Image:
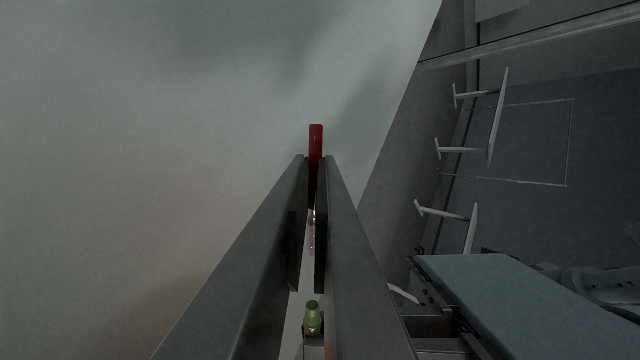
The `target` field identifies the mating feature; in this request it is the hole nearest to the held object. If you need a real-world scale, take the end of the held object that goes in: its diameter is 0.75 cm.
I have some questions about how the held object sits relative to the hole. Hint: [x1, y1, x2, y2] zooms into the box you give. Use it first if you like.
[240, 190, 390, 340]
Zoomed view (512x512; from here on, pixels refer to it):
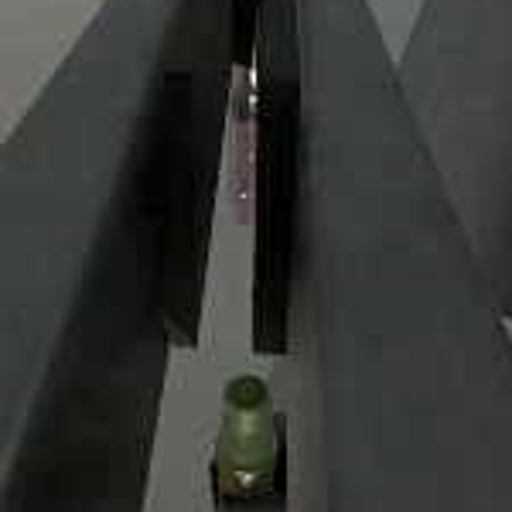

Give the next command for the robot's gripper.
Swing the held object's tail end 9 deg away from the camera, pivoting on its leading end. Move the held object 0.0016 m toward the camera. Then slide it straight in.

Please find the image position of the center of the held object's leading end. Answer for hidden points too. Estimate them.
[249, 215]

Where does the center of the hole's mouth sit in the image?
[246, 392]

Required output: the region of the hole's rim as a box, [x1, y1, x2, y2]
[226, 376, 267, 409]

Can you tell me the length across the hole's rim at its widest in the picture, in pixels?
41 px

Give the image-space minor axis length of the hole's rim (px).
34 px

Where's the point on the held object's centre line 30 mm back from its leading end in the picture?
[252, 53]

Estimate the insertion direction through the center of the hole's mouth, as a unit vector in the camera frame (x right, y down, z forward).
[-0.02, 0.99, 0.16]

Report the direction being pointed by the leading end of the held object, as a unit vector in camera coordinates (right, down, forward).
[-0.03, 0.95, 0.31]

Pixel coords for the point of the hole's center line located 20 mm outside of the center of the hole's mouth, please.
[247, 288]

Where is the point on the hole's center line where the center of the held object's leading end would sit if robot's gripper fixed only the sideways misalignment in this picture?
[248, 220]

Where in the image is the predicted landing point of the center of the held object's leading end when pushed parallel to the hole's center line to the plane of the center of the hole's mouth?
[247, 385]
